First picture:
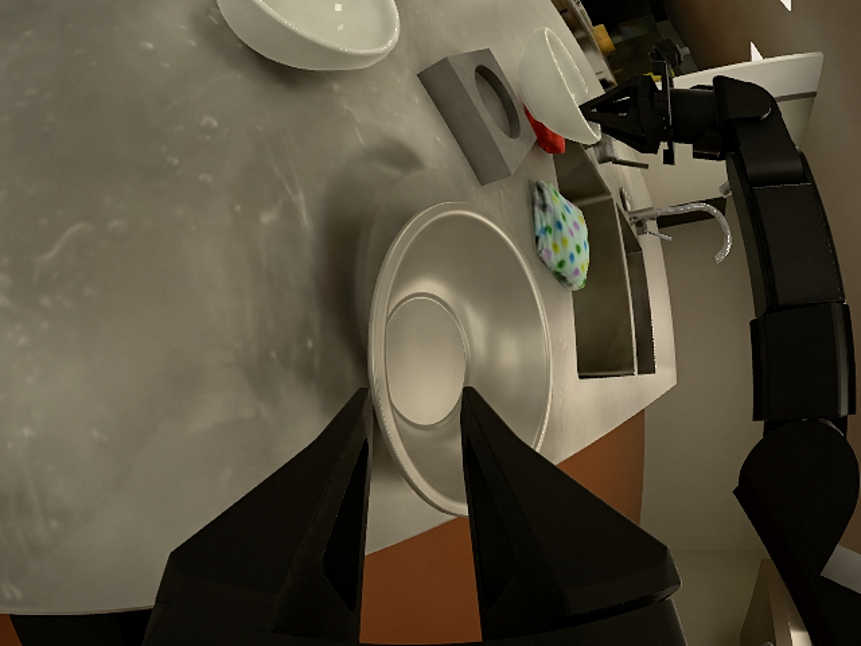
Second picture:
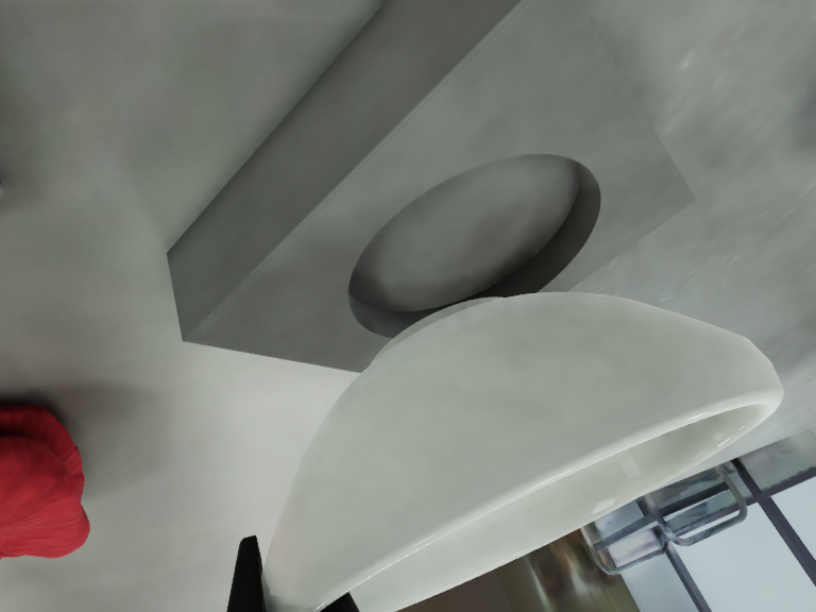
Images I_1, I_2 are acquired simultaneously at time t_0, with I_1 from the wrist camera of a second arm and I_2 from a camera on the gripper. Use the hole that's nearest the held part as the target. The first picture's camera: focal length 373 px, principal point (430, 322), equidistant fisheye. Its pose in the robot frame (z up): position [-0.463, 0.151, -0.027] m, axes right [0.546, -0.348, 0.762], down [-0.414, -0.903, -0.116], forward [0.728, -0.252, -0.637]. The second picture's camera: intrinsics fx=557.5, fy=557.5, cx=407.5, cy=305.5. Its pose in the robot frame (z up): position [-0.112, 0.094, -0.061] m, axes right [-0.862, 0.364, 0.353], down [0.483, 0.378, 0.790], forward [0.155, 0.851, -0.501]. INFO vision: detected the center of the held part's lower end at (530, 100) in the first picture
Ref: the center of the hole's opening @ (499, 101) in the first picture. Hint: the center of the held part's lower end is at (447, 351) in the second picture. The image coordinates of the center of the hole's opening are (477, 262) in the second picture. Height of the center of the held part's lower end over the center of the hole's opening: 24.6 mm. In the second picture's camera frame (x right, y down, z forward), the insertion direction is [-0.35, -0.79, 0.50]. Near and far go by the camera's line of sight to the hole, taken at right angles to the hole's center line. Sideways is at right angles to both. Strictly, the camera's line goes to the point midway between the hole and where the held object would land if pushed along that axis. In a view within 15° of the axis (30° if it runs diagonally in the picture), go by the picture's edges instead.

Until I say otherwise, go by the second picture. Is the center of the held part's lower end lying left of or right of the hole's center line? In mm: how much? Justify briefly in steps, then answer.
Leading end at (447, 351), hole at (477, 262)
Gap along the axis ≈ 24.6 mm
Pushed straight in, it lands at (415, 283)
Its miss has a component of 64.7 px left
Scale that way ≈ 3.3 px/mm
Offset = 64.7 / 3.3 = 19.6 mm
So: 19.6 mm left
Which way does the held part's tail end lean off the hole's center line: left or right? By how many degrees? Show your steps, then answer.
Leading end at (447, 351)
50 mm back along its center line: (534, 525)
If it were straight, that would be at (529, 528)
The difference has a component of 5.2 px right
At about 4.25 px/mm, that's 5.2 / 4.25 = 1.2 mm
Its tail end leans asin(1.2 / 50) = 1° that way, so its leading end points left
So: 1° right
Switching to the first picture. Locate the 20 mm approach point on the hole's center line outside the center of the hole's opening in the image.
(516, 93)
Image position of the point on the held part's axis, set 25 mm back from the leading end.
(552, 91)
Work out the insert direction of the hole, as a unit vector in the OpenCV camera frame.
[-0.76, 0.12, 0.64]
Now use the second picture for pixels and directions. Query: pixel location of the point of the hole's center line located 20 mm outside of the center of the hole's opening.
(506, 314)
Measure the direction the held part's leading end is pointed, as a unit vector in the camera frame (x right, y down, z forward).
[-0.38, -0.78, 0.50]
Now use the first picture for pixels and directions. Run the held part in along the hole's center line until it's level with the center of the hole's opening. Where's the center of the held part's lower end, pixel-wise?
(508, 109)
